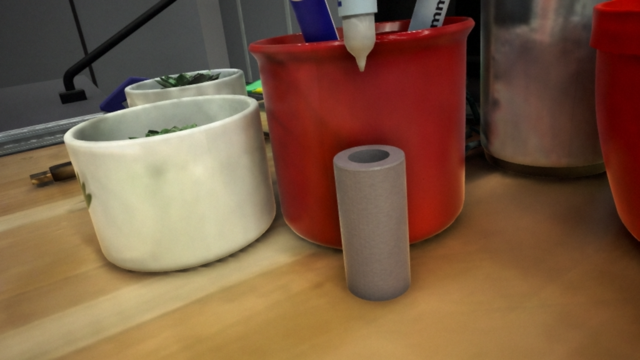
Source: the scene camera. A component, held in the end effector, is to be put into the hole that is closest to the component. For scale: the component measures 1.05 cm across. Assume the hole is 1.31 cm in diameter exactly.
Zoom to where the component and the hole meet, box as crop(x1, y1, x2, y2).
crop(230, 0, 460, 230)
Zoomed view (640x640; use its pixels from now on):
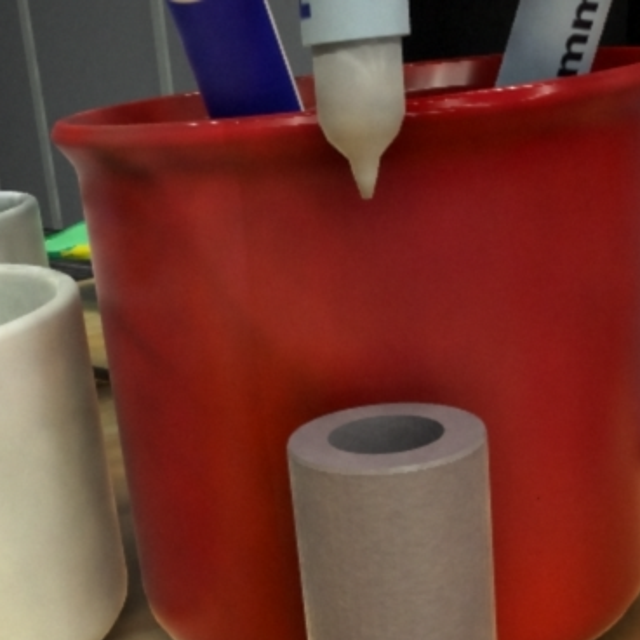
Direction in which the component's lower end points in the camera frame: [0.11, 0.94, 0.33]
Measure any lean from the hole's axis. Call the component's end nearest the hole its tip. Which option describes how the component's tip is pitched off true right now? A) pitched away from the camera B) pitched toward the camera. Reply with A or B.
B
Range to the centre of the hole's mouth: 13.7 cm
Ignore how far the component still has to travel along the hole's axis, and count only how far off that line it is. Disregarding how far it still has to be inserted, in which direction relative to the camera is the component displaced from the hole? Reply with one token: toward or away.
toward
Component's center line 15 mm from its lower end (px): (355, 40)
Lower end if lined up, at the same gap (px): (366, 192)
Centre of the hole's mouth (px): (385, 433)
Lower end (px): (367, 198)
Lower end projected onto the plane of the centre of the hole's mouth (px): (386, 445)
